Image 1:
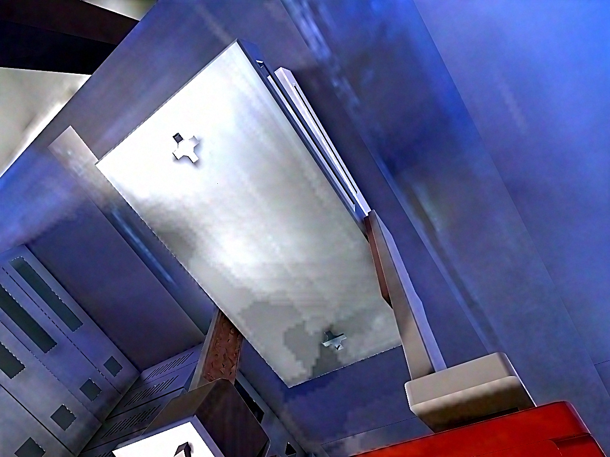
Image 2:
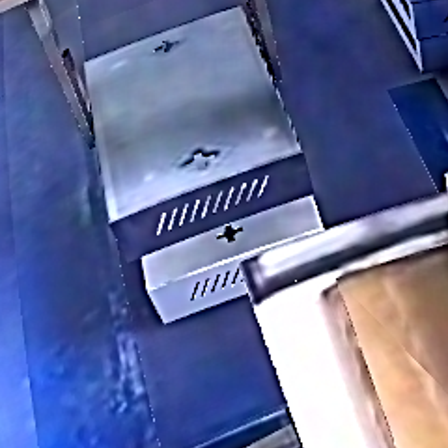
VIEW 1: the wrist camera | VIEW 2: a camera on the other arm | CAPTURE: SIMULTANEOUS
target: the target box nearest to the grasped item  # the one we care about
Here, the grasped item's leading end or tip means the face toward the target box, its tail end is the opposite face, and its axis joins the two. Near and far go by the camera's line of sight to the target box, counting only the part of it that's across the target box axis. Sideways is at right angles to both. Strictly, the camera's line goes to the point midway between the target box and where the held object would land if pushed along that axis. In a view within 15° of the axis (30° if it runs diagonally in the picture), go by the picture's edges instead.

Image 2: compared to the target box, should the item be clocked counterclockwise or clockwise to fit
clockwise
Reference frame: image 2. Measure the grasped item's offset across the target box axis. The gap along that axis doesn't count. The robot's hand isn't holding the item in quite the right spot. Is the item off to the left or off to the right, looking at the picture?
It's off to the left.
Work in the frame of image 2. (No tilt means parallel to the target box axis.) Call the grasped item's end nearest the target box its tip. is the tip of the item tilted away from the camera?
no
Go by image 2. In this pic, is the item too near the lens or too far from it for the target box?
Too near
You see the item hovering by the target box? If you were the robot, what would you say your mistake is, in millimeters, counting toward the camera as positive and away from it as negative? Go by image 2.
+6.6 mm
